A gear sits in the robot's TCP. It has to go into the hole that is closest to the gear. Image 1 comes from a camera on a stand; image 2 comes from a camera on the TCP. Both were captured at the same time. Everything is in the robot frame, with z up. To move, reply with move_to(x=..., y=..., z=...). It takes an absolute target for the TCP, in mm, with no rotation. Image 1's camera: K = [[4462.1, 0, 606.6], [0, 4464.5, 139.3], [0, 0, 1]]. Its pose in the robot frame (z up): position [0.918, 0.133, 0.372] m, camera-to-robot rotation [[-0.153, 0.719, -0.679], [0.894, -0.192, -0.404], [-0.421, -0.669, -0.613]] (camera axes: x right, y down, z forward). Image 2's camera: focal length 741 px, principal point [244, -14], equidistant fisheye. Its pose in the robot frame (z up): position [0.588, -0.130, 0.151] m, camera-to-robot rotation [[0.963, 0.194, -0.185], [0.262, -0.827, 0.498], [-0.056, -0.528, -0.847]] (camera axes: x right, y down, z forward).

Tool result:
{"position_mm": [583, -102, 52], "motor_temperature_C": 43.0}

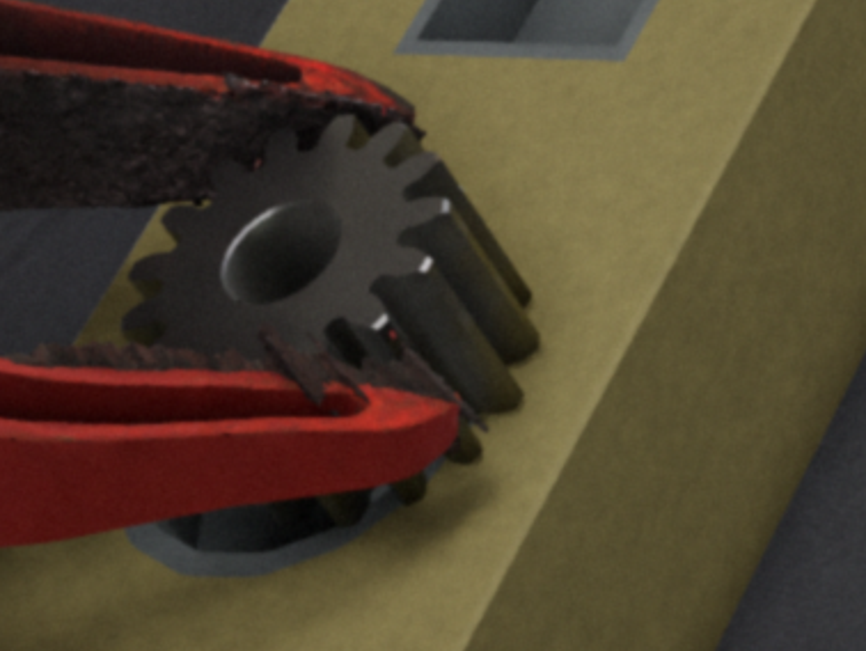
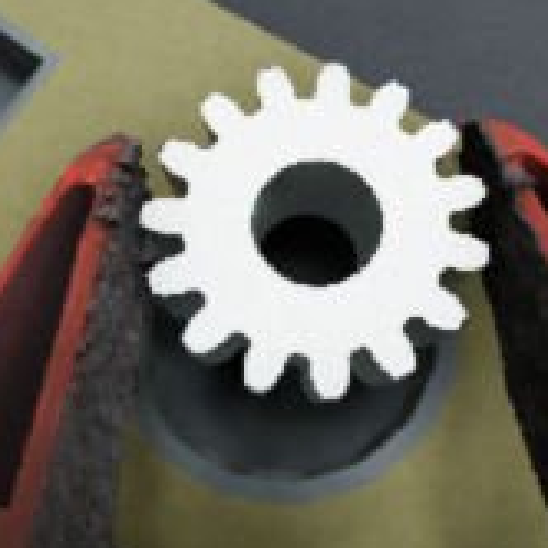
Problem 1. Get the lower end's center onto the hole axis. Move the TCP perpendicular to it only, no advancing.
move_to(x=582, y=-113, z=52)
